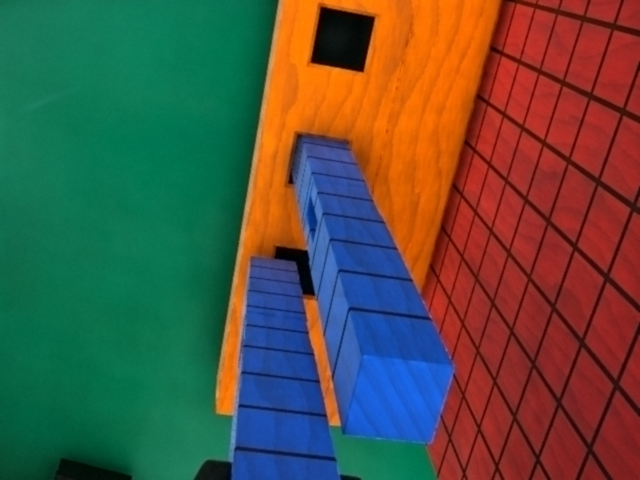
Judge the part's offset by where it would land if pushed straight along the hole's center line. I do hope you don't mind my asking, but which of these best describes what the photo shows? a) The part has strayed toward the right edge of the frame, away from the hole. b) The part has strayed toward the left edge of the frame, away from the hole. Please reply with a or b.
b
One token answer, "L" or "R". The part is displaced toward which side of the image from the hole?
L
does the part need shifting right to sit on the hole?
yes
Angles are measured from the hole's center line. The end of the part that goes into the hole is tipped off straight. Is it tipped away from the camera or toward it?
away
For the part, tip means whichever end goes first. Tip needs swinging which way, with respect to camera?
Toward the camera.
